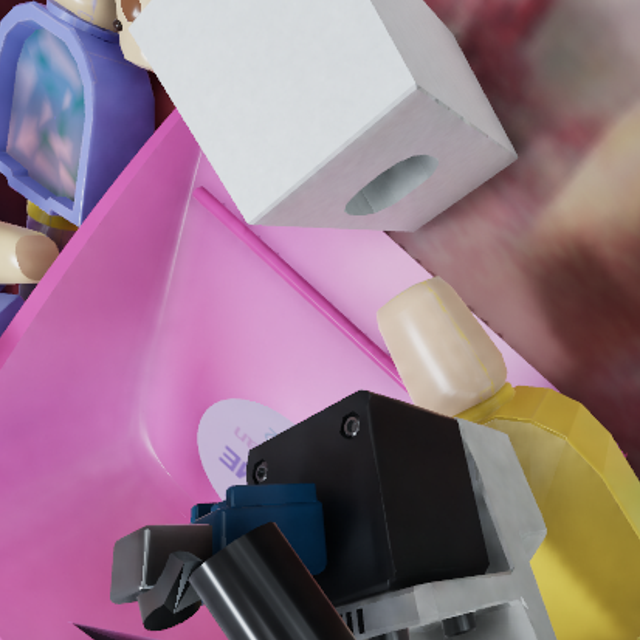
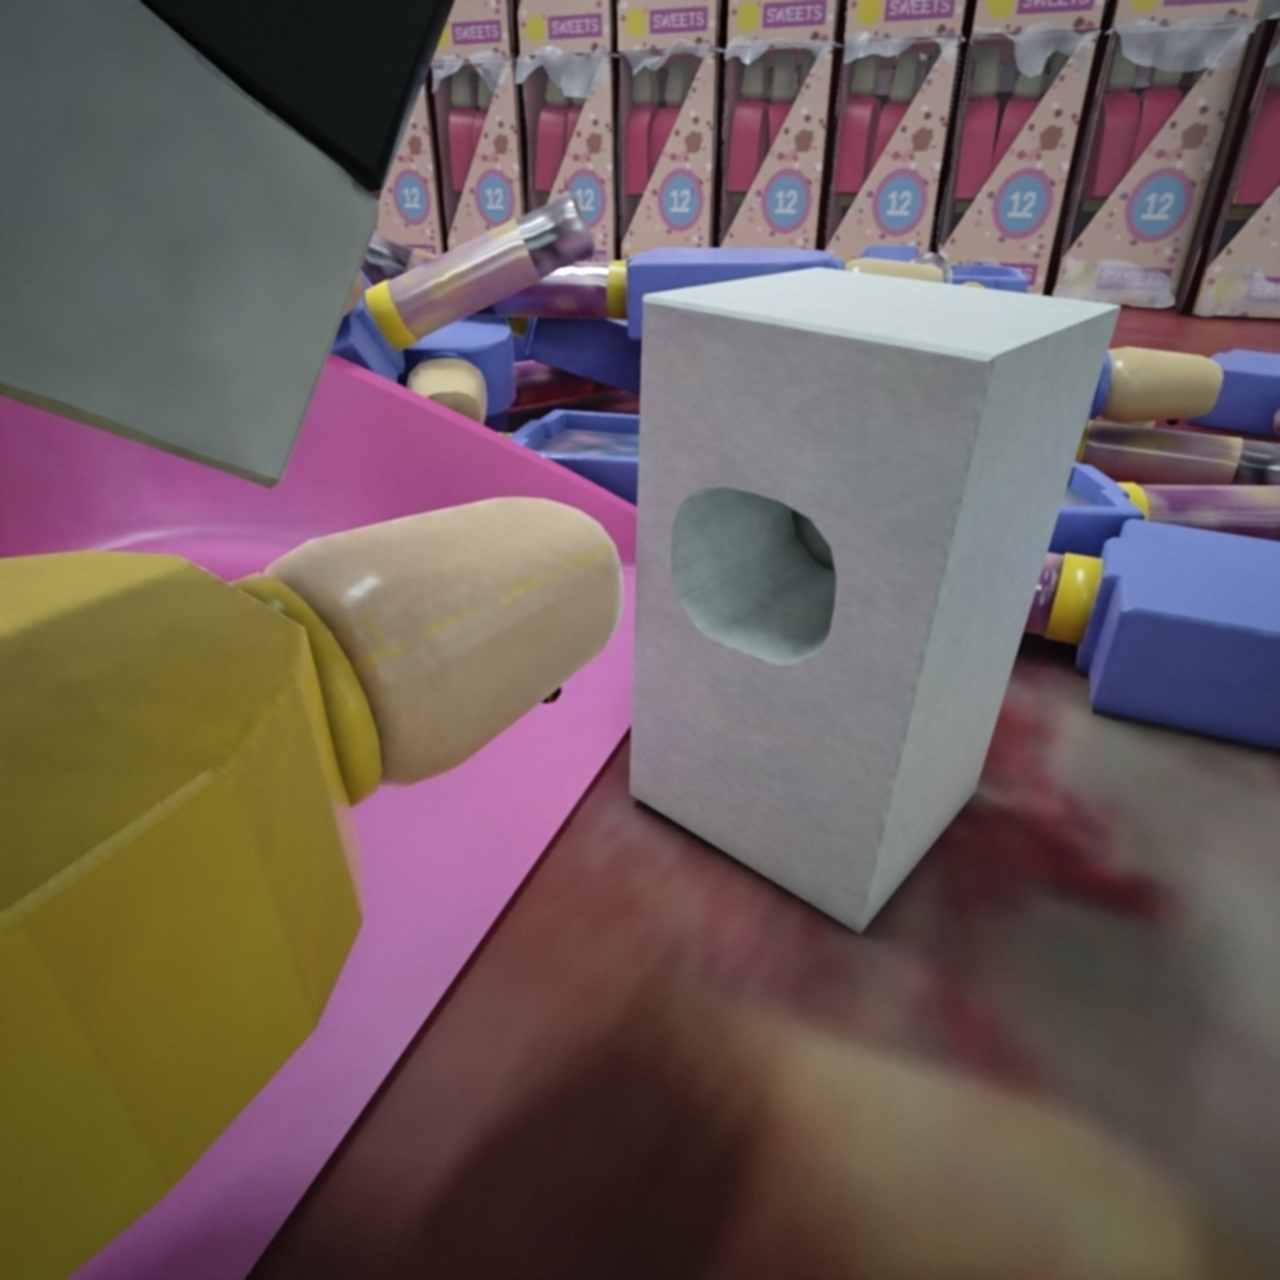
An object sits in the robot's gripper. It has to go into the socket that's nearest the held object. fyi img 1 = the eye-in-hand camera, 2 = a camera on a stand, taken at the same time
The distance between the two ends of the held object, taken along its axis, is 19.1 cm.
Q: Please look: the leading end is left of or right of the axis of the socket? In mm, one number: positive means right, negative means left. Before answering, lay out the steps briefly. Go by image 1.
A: Leading end at (406,291), socket at (392,187)
Gap along the axis ≈ 26.8 mm
Pushed straight in, it lands at (354,202)
Its miss has a component of 40.7 px left
Scale that way ≈ 3.7 px/mm
Offset = 40.7 / 3.7 = 11.0 mm
=> -11.0
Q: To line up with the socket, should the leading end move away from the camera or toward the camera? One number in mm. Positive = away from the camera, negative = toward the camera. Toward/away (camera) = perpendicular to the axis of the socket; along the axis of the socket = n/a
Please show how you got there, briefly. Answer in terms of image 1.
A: Image 1: leading end at (406,291), socket at (392,187)
Image 2: leading end at (571,565), socket at (747,576)
Let g be the gap along the axis, d the offset away from image 1's camera, and s the offset to the right in image 1
s ≈ -11.0 mm
In image 1 it looks 24.1 mm out along the axis: 0.95 g + 0.31 d + 0.01 s = 24.1
In image 2 it looks 18.0 mm out along the axis: 0.65 g + 0.69 d - 0.32 s = 18.0
Solving: g = 26.9 mm, d = -4.4 mm
=> 4.4
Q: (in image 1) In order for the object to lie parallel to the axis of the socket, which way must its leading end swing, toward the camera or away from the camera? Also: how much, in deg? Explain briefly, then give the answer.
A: Leading end at (406,291)
50 mm back along its center line: (498,445)
If it were straight, that would be at (496,446)
The difference has a component of 0.9 px away from the camera
At about 0.78 px/mm, that's 0.9 / 0.78 = 1.2 mm
Its back end leans asin(1.2 / 50) = 1° that way, so its leading end points toward the camera
=> away, 1 degree
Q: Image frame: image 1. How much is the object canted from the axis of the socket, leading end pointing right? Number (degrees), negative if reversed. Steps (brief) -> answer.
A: Leading end at (406,291)
50 mm back along its center line: (498,445)
If it were straight, that would be at (496,446)
The difference has a component of 2.0 px right
At about 3.51 px/mm, that's 2.0 / 3.51 = 0.6 mm
Its back end leans asin(0.6 / 50) = 1° that way, so its leading end points left
=> -1
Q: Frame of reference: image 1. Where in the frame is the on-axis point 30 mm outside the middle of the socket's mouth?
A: (447,283)
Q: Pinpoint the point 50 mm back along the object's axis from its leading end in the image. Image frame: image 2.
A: (156,762)
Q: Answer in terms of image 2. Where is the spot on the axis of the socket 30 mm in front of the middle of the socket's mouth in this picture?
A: (604,656)
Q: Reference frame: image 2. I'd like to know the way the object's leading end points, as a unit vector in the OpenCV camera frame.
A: [0.66, -0.39, 0.65]
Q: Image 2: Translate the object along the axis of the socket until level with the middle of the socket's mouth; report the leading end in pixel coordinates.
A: (703,507)
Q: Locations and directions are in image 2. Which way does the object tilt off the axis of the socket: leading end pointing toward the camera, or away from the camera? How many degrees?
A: toward, 1 degree
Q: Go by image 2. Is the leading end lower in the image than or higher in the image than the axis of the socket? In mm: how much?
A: higher, 11.7 mm
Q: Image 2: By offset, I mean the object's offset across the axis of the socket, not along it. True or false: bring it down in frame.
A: True
